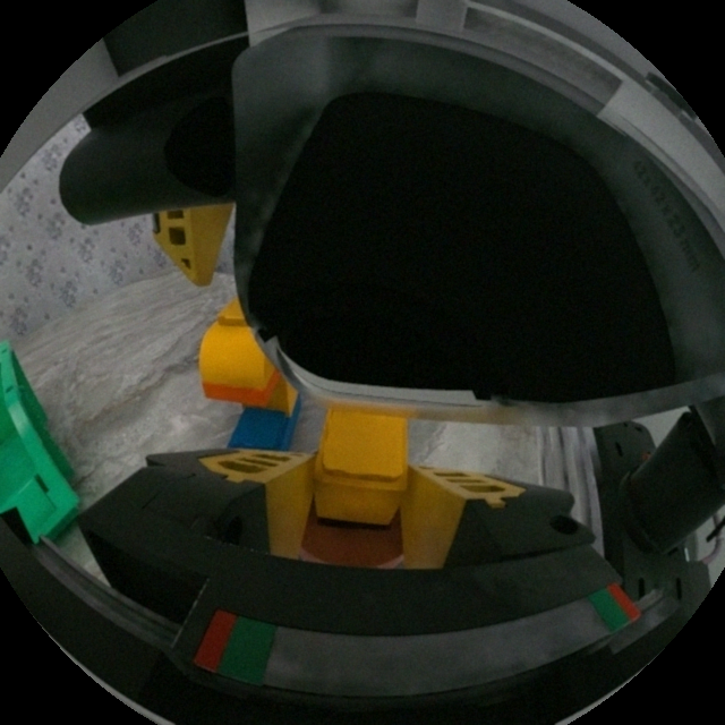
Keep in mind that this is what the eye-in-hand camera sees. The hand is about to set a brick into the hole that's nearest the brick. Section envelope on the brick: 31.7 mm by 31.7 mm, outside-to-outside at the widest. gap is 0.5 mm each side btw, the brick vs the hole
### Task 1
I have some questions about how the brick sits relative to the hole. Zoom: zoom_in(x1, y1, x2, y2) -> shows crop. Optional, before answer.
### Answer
zoom_in(280, 380, 490, 590)
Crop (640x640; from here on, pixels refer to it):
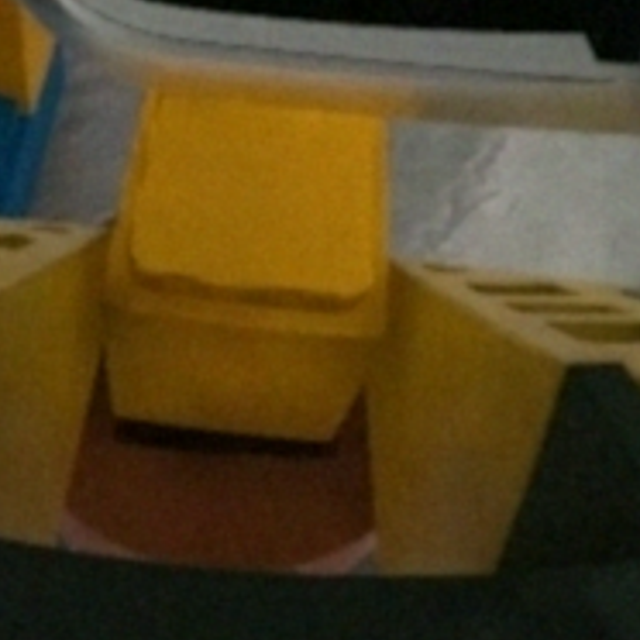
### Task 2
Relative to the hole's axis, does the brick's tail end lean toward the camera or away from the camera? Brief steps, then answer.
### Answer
Leading end at x=233, y=336
30 mm back along its center line: x=249, y=241
If it were straight, that would be at x=249, y=217
The difference has a component of 22.1 px toward the camera
At about 6.11 px/mm, that's 22.1 / 6.11 = 3.6 mm
Its tail end leans asin(3.6 / 30) = 7° that way, so its leading end points away from the camera
So: toward
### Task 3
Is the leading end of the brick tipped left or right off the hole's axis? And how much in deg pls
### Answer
left, 1°
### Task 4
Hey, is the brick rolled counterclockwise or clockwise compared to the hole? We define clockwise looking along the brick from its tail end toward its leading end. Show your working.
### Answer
Across its leading end, its midline runs from x=131, y=321 to x=335, y=347
Matched to the hole, that would run from x=130, y=327 to x=336, y=341
So it's rolled about 3° clockwise
So: clockwise
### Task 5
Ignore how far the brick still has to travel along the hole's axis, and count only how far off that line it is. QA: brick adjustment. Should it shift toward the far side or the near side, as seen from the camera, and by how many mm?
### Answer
Near side, 2.0 mm
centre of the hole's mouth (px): x=229, y=359
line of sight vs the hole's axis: 29°
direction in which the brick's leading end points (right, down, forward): [-0.08, 0.76, 0.65]
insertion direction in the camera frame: [-0.08, 0.83, 0.55]
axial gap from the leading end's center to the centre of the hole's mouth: 4.2 mm
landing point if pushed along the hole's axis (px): x=231, y=349
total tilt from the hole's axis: 7°
